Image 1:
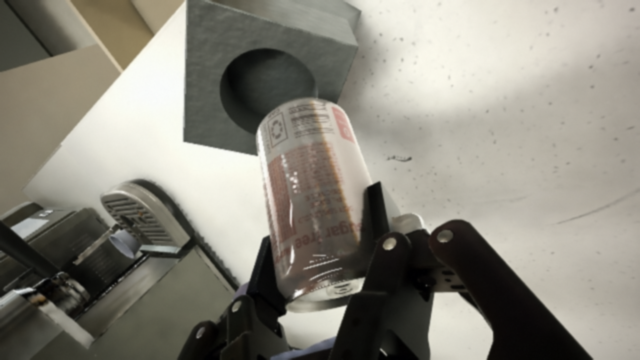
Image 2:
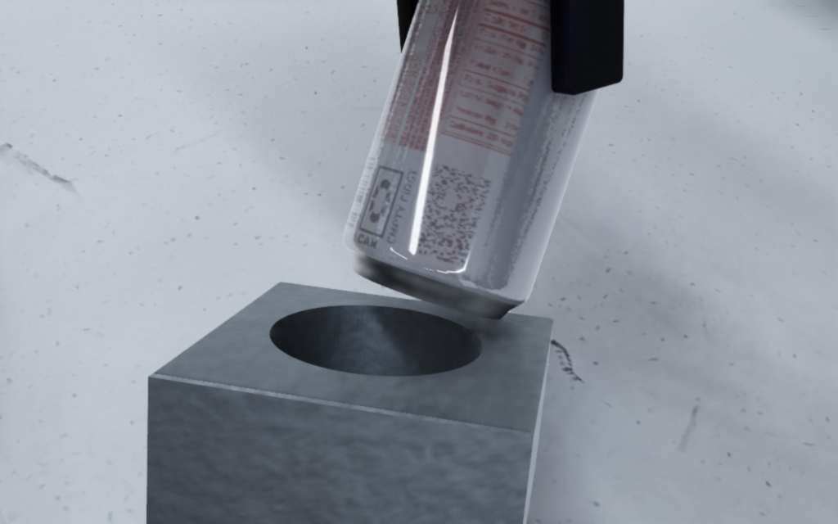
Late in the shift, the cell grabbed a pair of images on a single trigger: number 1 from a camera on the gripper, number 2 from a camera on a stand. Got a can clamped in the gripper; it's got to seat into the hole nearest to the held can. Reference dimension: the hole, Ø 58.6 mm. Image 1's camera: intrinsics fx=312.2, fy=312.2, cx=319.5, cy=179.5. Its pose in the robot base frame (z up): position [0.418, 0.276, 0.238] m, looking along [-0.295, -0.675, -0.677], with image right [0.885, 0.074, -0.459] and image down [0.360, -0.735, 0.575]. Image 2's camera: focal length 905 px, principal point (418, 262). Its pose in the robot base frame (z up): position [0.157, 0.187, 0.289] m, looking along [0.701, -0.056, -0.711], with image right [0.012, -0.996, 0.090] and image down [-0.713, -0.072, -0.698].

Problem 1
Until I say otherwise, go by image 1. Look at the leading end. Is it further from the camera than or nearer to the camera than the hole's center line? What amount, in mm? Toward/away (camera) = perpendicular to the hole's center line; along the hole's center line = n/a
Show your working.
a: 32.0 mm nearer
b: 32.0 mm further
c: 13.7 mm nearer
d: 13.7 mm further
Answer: Image 1: leading end at (301, 125), hole at (269, 97)
Image 2: leading end at (426, 294), hole at (376, 336)
Let g be the gap along the axis, d the offset away from image 1's camera, and s the offset to the right in image 1
s ≈ 19.5 mm
In image 1 it looks 13.8 mm out along the axis: 0.47 g + 0.88 d - 0.09 s = 13.8
In image 2 it looks 13.4 mm out along the axis: 0.95 g + 0.32 s = 13.4
Solving: g = 7.5 mm, d = 13.7 mm
Answer: d

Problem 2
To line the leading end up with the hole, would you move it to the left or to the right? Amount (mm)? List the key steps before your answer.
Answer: Leading end at (301, 125), hole at (269, 97)
Gap along the axis ≈ 7.5 mm
Pushed straight in, it lands at (300, 118)
Its miss has a component of 31.5 px to the right
Scale that way ≈ 1.61 px/mm
Offset = 31.5 / 1.61 = 19.6 mm
Answer: Left, 19.6 mm

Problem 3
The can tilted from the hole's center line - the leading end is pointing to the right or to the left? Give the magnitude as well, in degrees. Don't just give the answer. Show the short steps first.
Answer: Leading end at (301, 125)
50 mm back along its center line: (318, 192)
If it were straight, that would be at (303, 179)
The difference has a component of 16.6 px to the right
At about 1.9 px/mm, that's 16.6 / 1.9 = 8.7 mm
Its back end leans asin(8.7 / 50) = 10° that way, so its leading end points to the left
Answer: Left, 10 deg

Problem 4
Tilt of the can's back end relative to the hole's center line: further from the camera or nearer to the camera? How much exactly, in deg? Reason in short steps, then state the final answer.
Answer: Leading end at (301, 125)
50 mm back along its center line: (318, 192)
If it were straight, that would be at (303, 179)
The difference has a component of 16.2 px further from the camera
At about 1.38 px/mm, that's 16.2 / 1.38 = 11.7 mm
Its back end leans asin(11.7 / 50) = 14° that way, so its leading end points nearer to the camera
Answer: Further, 14 deg

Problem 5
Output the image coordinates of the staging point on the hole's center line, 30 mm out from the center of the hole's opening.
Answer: (267, 124)

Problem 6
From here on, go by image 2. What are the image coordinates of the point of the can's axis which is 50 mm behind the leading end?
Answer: (479, 133)

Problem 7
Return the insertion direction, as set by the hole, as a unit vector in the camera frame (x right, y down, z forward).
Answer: [-0.08, 0.97, 0.24]

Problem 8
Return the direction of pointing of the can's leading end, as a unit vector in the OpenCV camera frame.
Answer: [-0.31, 0.95, 0.05]

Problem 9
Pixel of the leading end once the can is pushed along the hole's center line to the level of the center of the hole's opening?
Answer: (424, 318)

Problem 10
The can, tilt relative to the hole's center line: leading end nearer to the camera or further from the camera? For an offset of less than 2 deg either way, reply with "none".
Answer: Nearer

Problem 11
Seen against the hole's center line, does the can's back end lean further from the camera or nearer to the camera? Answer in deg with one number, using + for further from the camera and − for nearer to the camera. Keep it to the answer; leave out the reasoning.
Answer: +11
